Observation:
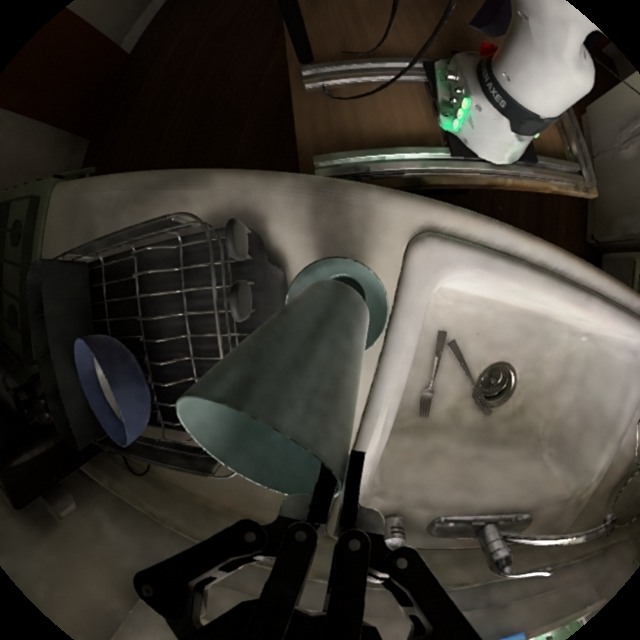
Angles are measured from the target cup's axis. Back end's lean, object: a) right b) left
b
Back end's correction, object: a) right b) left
a
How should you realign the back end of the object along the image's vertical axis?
Tilt it up
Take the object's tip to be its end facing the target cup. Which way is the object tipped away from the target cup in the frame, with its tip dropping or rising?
rising
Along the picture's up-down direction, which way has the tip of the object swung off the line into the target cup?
Upward
